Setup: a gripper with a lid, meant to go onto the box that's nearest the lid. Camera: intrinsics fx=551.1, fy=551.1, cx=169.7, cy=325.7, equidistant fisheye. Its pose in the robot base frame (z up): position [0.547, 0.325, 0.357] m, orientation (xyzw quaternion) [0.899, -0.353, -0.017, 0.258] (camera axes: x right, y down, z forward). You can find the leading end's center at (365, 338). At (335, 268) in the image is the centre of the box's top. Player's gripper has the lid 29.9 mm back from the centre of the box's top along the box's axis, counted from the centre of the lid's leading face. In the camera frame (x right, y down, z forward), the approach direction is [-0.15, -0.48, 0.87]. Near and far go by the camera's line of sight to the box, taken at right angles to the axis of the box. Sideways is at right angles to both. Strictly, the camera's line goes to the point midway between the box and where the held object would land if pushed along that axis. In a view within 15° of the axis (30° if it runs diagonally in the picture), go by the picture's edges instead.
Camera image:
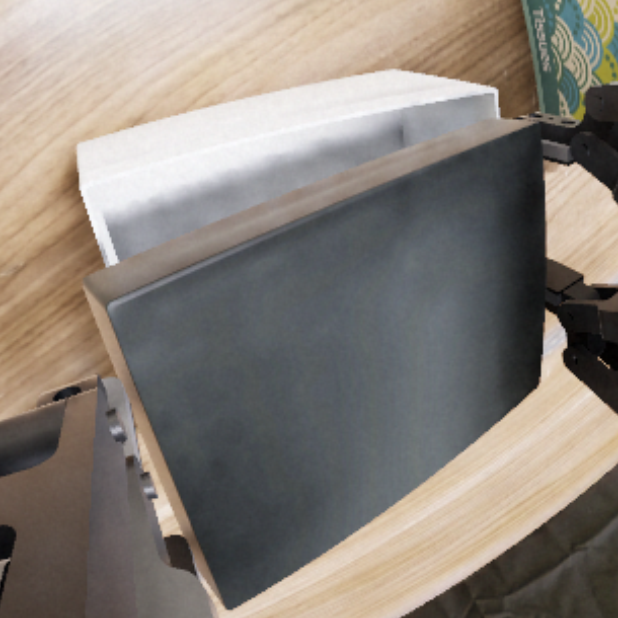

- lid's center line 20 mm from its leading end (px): (407, 359)
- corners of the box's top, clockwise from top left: (77, 184), (497, 86), (495, 330), (165, 442)
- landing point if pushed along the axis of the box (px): (330, 298)
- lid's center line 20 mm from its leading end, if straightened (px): (393, 371)

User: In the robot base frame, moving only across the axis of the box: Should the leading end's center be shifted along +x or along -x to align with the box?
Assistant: +x

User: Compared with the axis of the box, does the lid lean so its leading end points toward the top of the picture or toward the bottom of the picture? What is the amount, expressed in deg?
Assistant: down, 16°

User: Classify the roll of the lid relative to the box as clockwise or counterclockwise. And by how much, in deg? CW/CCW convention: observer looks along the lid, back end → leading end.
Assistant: counterclockwise, 1°

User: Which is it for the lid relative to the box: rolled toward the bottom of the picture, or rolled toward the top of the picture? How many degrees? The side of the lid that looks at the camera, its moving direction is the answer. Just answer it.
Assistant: down, 1°

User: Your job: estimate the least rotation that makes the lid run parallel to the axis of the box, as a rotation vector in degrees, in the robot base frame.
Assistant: [-3, -16, 0]

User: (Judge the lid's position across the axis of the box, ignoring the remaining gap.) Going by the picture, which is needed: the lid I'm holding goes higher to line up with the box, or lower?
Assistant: higher

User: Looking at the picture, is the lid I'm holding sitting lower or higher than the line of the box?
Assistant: lower

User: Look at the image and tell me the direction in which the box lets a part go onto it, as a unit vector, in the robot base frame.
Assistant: [0.00, 0.00, -1.00]

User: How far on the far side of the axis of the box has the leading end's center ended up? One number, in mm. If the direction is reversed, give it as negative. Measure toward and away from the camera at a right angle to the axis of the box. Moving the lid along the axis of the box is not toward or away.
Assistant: 8.2

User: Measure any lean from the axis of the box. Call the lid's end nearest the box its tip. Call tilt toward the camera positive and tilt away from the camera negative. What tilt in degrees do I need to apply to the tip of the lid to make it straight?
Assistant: -5°

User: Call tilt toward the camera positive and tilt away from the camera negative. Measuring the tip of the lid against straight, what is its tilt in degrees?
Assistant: +5°
